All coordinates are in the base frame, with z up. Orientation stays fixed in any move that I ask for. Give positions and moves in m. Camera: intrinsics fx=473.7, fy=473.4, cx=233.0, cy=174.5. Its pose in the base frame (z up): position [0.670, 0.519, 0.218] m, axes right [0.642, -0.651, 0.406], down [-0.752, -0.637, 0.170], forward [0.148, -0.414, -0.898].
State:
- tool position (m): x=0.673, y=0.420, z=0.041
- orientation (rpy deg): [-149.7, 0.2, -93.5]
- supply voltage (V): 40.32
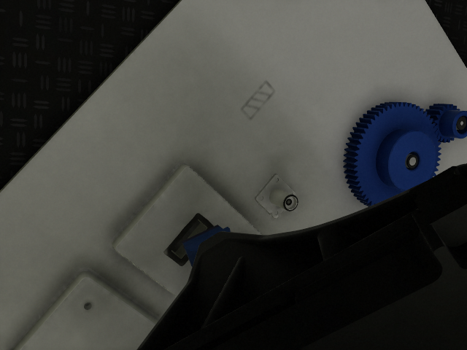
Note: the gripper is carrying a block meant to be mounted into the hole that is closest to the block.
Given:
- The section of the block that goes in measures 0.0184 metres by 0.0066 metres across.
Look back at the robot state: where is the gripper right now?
x=0.673, y=0.420, z=0.041

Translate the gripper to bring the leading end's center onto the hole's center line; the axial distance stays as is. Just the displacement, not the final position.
x=-0.004, y=0.000, z=0.000
